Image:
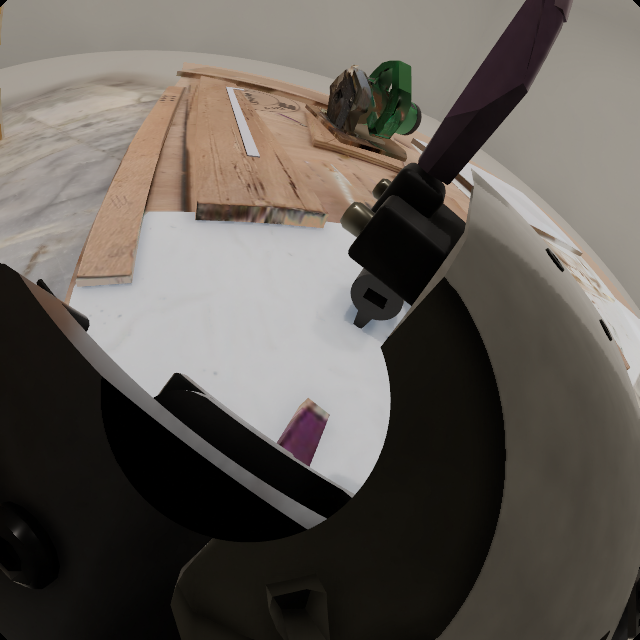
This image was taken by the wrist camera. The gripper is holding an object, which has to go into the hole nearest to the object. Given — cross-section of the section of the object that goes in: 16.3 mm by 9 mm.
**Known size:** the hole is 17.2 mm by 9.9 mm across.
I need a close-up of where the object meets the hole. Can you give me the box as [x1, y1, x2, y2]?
[200, 260, 430, 490]
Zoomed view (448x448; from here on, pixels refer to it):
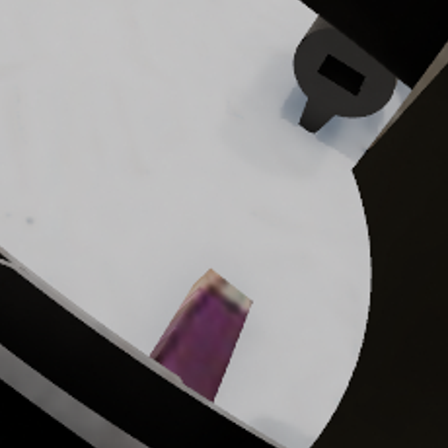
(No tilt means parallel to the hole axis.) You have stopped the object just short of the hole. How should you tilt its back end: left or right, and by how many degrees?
Left, 2.5°
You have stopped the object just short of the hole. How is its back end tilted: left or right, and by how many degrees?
Right, 2.5°
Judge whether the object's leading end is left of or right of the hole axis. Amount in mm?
0 mm
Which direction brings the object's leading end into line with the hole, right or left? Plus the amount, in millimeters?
0 mm
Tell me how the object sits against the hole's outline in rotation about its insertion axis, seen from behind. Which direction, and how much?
Clockwise, 8.2 degrees
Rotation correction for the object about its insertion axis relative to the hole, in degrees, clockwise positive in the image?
-8.2
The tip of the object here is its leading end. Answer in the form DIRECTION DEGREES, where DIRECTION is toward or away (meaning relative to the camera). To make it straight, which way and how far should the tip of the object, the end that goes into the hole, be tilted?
toward 12.0
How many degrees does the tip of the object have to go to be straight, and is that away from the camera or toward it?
12.0°, toward the camera
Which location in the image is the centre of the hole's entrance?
(342, 75)
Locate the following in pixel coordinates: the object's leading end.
(223, 291)
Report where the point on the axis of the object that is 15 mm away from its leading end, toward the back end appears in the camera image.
(202, 333)
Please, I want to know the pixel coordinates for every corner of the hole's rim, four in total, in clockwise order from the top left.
(328, 53), (369, 78), (356, 96), (316, 71)
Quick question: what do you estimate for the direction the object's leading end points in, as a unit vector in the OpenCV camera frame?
[0.32, -0.46, 0.83]
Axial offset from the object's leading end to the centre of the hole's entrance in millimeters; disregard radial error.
99 mm
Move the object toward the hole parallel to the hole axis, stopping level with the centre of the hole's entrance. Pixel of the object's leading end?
(339, 80)
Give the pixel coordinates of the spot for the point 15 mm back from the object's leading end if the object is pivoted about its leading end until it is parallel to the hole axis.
(196, 337)
